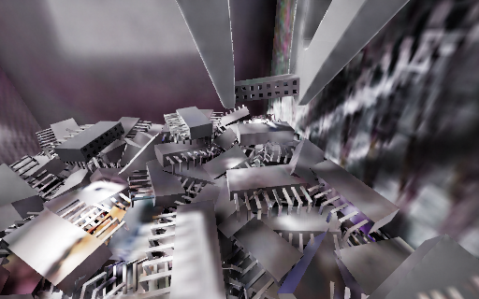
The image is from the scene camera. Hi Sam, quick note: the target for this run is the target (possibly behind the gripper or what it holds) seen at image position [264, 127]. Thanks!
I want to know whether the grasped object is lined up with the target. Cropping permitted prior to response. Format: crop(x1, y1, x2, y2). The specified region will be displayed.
crop(220, 50, 330, 160)
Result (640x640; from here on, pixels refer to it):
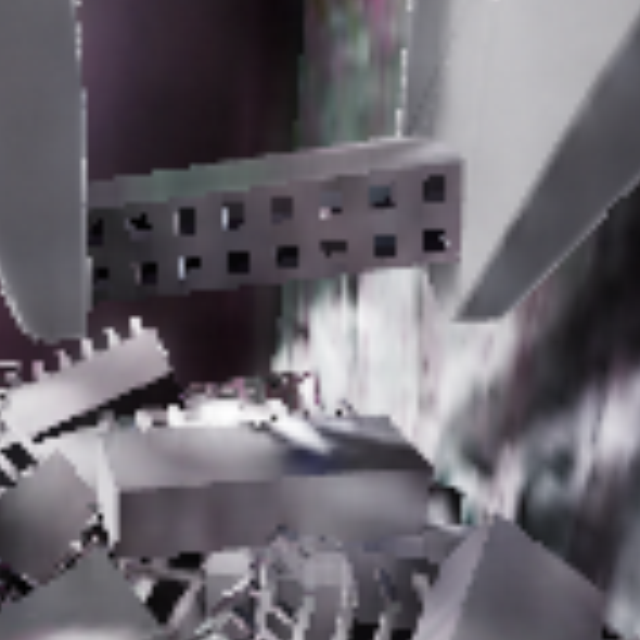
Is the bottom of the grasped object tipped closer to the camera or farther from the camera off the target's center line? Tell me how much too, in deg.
1 degree closer
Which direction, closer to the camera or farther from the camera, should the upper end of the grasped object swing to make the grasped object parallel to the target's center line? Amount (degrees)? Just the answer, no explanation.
1 degree closer
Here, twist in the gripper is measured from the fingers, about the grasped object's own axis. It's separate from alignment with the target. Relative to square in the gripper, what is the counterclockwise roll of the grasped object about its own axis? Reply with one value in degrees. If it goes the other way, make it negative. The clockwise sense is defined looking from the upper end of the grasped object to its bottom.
-12
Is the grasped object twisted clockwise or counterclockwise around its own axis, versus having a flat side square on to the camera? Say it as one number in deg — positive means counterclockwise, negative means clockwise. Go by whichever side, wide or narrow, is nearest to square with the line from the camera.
-3
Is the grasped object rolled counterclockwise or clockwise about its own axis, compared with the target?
clockwise
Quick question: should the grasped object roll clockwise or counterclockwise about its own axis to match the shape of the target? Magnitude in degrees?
18 degrees counterclockwise
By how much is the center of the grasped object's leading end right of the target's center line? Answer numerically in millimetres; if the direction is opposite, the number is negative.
-0.5
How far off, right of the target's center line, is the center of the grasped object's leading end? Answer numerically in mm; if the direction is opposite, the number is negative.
-0.5
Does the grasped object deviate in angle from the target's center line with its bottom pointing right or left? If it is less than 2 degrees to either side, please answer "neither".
right
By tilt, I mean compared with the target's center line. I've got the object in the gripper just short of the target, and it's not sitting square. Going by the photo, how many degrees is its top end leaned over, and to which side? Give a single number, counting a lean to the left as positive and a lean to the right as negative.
9°
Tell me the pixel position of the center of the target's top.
[260, 449]
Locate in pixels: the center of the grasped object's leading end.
[268, 250]
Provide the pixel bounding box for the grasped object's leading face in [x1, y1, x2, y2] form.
[79, 207, 459, 305]
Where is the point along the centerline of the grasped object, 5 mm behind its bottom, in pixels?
[260, 161]
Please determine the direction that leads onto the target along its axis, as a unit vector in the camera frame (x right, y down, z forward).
[0.00, 0.84, 0.54]
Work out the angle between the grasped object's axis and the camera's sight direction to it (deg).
76
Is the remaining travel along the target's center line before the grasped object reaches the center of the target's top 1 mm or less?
no
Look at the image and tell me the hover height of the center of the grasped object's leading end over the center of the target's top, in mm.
12.9
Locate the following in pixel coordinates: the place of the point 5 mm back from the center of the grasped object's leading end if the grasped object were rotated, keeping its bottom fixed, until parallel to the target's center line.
[274, 161]
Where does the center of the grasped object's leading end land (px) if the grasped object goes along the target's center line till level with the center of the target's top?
[253, 448]
